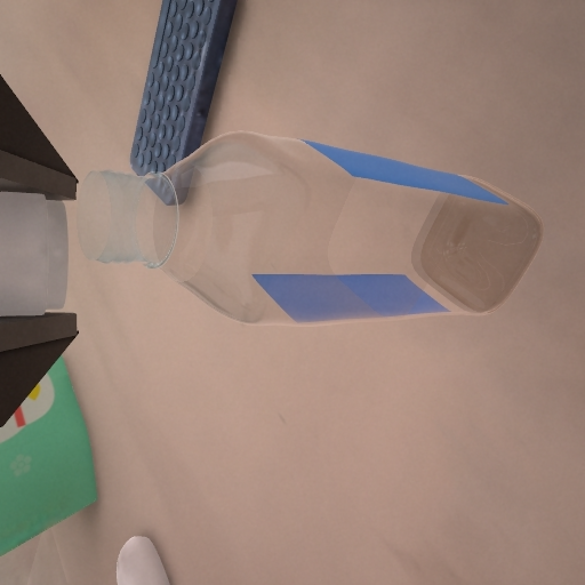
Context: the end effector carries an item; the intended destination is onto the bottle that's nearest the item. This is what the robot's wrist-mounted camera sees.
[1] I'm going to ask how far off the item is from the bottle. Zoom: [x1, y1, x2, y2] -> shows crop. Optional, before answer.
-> [0, 80, 300, 380]
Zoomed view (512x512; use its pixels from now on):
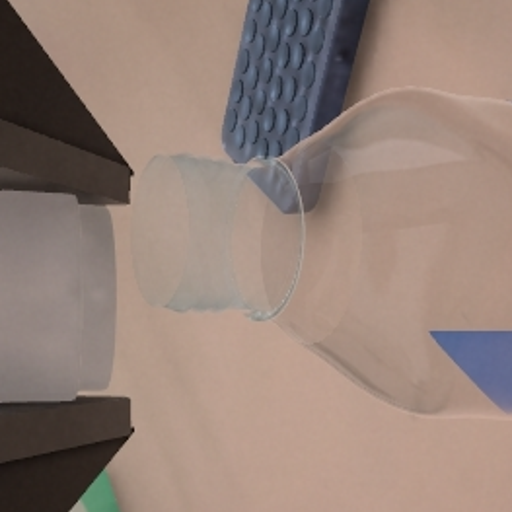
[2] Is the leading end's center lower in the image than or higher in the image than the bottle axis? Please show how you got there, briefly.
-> Leading end at [106, 298], bottle at [170, 232]
Gap along the axis ≈ 10.5 mm
Pushed straight on, it lands at [171, 300]
Its miss has a component of 67.6 px down in the image
Scale that way ≈ 6.05 px/mm
Offset = 67.6 / 6.05 = 11.2 mm
Answer: lower
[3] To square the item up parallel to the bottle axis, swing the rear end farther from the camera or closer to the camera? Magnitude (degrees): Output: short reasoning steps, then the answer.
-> If it were straight, the item would be seen about 72° from end-on
It's seen about 84° from end-on
Its rear end leans 84 - 72 = 12° farther from the camera, so its leading end points closer to the camera
Answer: 12 deg closer
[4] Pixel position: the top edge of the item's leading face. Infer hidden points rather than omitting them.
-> [106, 206]
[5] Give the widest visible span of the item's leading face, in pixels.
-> 184
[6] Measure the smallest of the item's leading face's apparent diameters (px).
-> 19
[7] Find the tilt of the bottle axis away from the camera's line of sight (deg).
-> 69
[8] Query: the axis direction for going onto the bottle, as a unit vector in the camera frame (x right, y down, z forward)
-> [0.76, -0.02, 0.65]
